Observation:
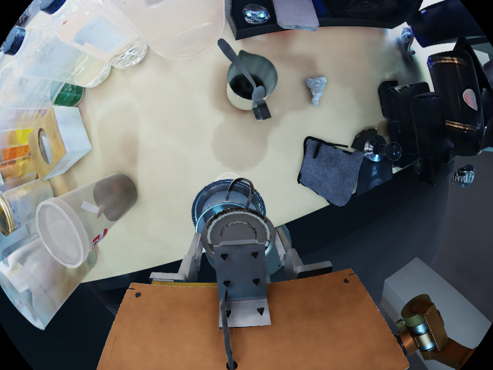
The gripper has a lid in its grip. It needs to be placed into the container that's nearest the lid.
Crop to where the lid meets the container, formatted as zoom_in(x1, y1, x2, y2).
zoom_in(160, 150, 300, 290)
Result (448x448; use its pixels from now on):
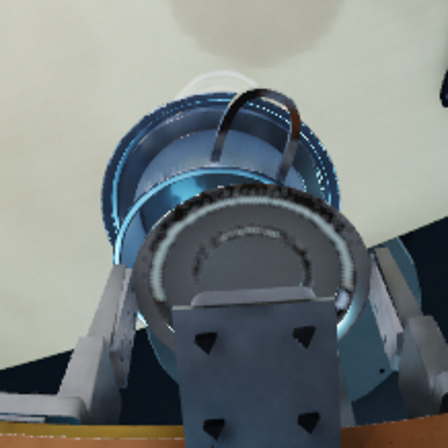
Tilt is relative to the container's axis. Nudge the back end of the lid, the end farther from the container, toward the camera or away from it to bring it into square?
Toward the camera
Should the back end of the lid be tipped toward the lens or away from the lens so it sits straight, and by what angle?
Toward the lens, 6°
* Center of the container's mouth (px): x=219, y=267
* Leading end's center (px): x=252, y=275
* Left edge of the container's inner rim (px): x=121, y=268
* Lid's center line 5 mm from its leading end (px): x=252, y=284
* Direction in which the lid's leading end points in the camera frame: [-0.07, -0.36, 0.93]
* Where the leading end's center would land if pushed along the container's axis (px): x=251, y=266
